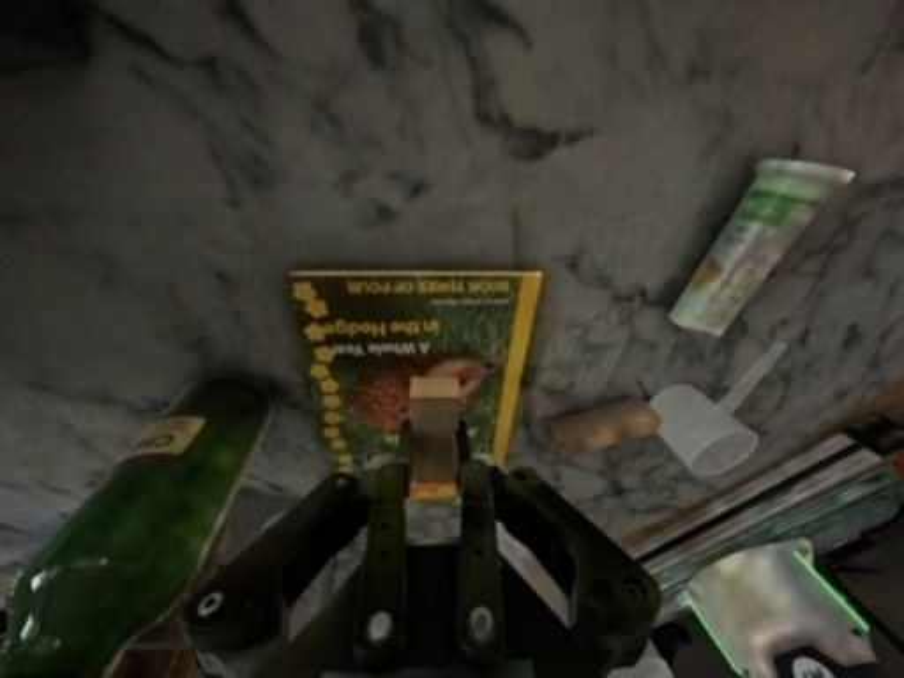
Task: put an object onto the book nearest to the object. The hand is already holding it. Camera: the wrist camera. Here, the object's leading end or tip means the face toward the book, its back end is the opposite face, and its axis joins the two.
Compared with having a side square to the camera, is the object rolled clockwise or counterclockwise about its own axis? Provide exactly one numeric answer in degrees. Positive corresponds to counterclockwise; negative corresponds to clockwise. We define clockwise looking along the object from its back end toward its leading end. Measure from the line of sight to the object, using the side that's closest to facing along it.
1
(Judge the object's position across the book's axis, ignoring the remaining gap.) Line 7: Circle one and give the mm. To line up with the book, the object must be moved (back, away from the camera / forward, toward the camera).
Back, away from the camera, 11 mm
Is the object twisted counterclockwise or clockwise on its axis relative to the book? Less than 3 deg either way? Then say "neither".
neither
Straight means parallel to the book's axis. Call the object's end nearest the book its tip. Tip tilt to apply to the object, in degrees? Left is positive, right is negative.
+6°
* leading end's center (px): (435,424)
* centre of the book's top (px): (423,414)
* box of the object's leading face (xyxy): [411, 375, 459, 463]
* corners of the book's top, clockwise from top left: (285,275), (544,275), (498,490), (341,507)
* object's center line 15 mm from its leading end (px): (435,445)
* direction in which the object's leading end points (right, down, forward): [-0.04, -0.54, 0.84]
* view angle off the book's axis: 45 deg
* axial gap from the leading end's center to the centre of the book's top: 20 mm
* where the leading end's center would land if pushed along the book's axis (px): (432,401)
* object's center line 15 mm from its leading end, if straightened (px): (438,444)
